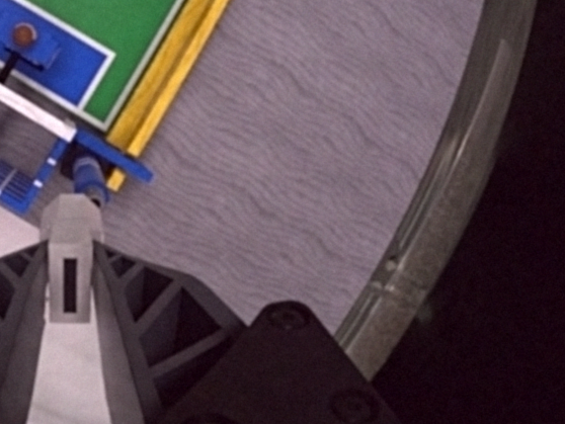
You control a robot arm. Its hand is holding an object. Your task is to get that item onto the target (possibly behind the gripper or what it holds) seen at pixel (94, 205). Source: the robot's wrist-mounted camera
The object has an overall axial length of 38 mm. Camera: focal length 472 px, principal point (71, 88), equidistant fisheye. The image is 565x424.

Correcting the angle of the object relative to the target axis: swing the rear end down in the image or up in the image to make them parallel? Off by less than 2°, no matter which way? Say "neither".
up

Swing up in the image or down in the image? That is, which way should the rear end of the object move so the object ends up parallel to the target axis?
up

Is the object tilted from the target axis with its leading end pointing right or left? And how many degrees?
1° right

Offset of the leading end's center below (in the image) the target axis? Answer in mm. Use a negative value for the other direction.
0.1

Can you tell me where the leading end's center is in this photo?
(71, 220)

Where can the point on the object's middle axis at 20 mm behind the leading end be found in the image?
(70, 250)

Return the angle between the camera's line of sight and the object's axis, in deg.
22

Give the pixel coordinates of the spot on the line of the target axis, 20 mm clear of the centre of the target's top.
(97, 220)

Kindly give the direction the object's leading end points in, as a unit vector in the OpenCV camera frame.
[0.01, -0.11, 0.99]

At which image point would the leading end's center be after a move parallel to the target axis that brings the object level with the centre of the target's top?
(71, 205)
